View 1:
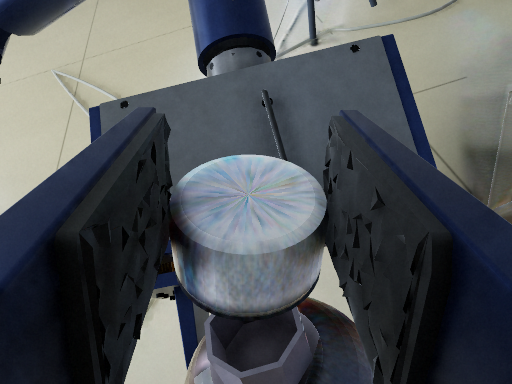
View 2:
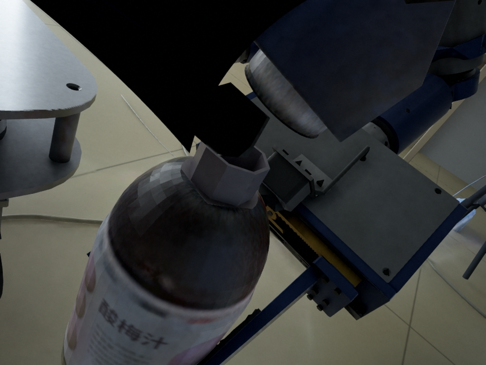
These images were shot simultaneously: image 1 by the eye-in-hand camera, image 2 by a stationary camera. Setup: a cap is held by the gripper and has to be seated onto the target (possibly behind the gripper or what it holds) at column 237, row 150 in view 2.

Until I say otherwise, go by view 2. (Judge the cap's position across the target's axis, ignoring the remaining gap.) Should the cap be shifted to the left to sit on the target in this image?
Yes

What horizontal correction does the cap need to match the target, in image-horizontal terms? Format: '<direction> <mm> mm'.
left 5 mm

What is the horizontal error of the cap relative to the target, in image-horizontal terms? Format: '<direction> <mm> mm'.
right 5 mm

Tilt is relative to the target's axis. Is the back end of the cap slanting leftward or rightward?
It slants rightward.

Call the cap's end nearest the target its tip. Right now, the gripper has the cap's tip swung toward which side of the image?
Left

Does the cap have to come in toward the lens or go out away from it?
out

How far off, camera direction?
1 mm too close to the camera.

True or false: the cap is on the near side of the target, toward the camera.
True

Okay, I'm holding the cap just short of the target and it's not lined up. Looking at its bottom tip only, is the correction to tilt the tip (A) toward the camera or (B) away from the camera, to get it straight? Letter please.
A
